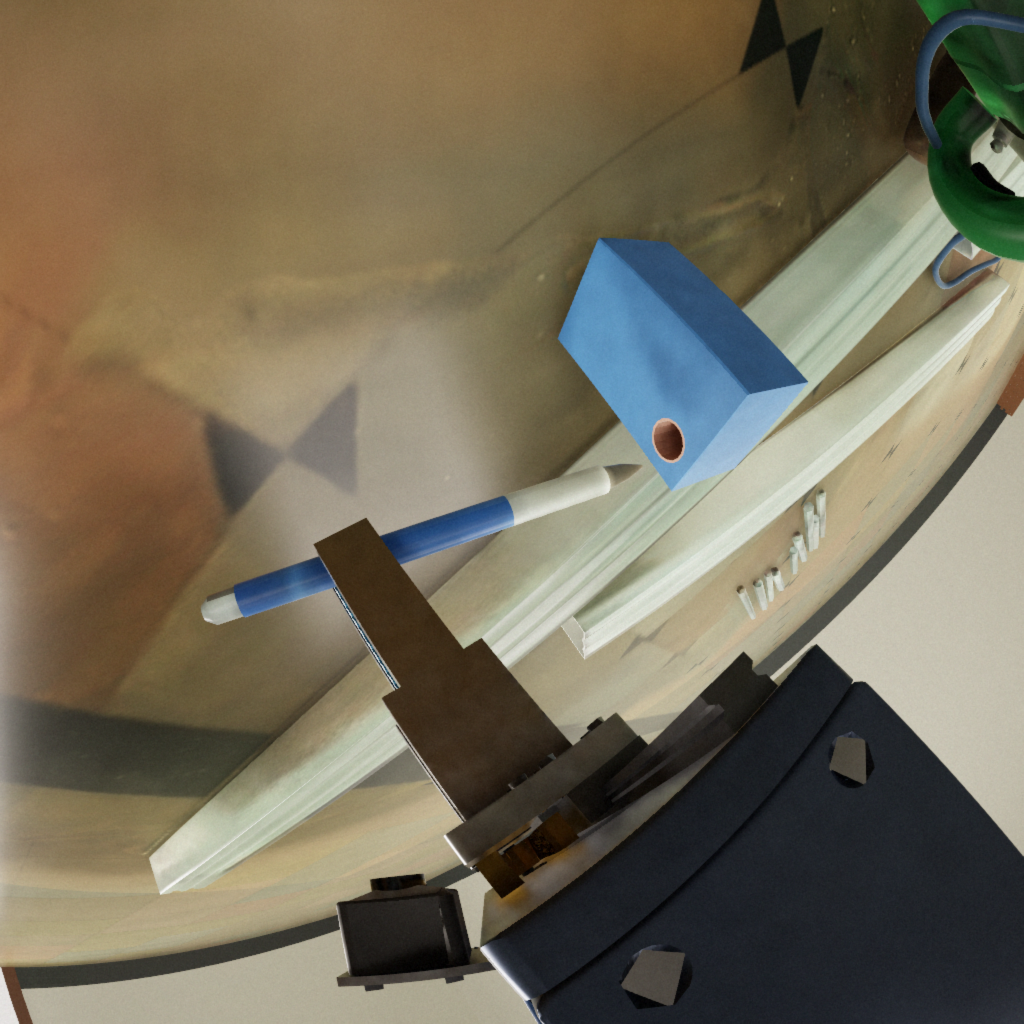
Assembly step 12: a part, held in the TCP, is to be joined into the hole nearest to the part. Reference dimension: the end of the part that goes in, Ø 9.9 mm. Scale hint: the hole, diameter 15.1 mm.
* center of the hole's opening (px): (668, 440)
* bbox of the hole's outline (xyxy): [653, 420, 682, 460]
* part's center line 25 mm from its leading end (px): (581, 486)
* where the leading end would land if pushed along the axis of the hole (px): (679, 454)
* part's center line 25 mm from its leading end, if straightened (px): (586, 483)

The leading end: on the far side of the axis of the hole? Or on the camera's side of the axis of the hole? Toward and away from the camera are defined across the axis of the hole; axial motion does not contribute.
camera's side

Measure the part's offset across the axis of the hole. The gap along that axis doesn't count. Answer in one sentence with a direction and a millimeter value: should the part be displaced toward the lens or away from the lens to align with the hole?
It should be displaced 4 mm away from the lens.

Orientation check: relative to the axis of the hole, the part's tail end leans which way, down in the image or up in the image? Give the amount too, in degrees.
1° down

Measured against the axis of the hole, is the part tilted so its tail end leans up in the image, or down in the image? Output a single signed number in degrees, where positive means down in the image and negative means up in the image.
1

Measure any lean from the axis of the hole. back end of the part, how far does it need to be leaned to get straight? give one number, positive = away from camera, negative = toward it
-8°

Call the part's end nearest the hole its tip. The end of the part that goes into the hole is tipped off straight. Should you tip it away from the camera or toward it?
away
